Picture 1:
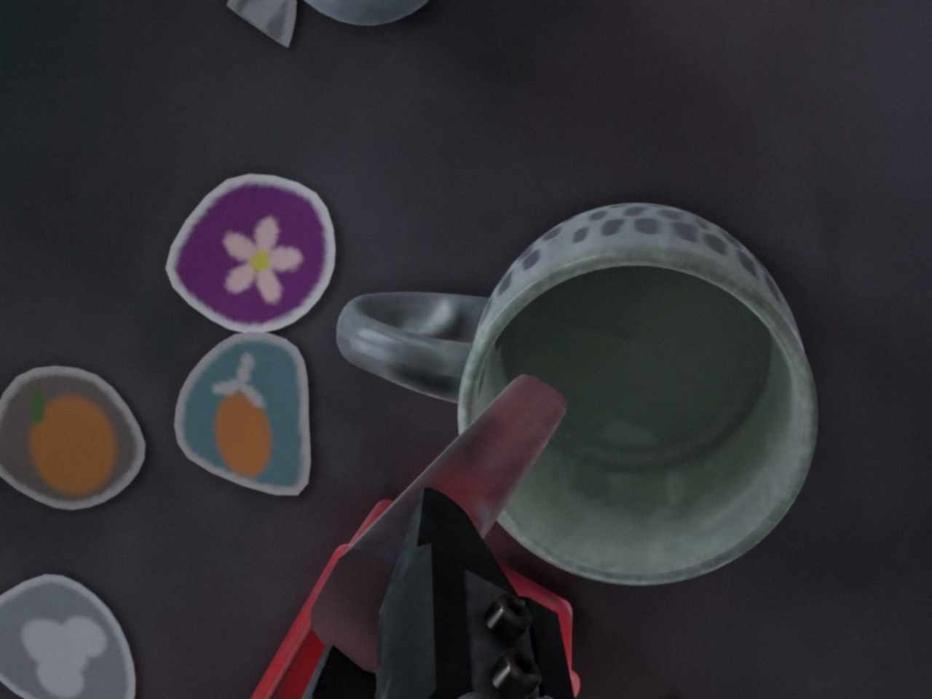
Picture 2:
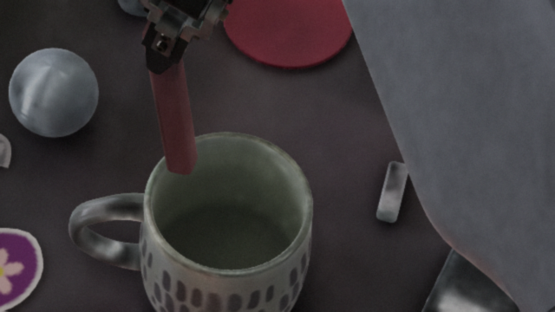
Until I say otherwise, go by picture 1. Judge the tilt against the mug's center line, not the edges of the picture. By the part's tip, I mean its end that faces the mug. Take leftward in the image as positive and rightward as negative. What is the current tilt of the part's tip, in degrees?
-7°

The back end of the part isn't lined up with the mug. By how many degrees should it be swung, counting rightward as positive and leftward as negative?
+7°

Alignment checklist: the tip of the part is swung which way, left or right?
right

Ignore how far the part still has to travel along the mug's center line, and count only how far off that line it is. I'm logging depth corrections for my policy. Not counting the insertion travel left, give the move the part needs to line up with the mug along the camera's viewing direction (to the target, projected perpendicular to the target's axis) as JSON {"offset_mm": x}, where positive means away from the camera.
{"offset_mm": 10.0}

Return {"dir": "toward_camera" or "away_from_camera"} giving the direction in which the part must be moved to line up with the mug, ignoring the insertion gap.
{"dir": "away_from_camera"}

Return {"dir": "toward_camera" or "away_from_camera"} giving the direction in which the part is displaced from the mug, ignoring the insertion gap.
{"dir": "toward_camera"}

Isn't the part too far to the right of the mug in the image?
No

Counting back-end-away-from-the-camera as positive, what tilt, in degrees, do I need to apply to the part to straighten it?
3 degrees

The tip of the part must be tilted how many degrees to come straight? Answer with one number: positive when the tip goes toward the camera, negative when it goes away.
+3°

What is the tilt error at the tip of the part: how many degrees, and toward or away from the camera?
3° away from the camera
